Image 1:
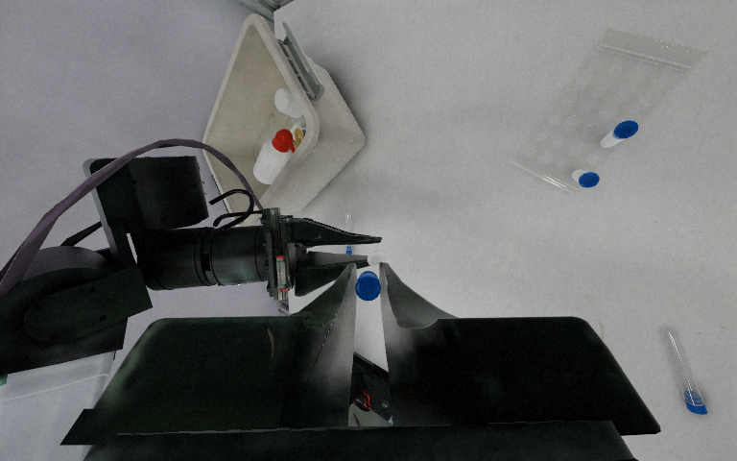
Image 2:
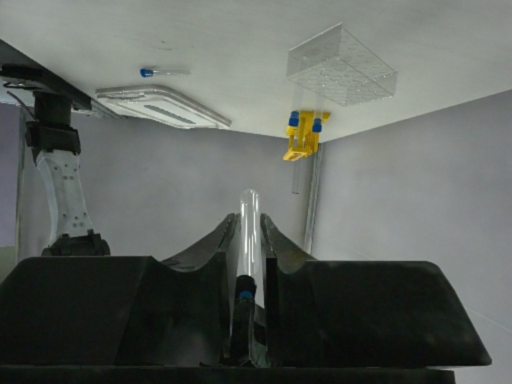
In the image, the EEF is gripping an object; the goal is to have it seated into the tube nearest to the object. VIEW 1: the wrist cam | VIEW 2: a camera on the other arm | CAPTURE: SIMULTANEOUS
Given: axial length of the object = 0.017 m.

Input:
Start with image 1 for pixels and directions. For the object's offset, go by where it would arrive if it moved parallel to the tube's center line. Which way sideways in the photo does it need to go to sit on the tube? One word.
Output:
right
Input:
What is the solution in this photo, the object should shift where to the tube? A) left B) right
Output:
B
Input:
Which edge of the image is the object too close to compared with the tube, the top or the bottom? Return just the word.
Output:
bottom
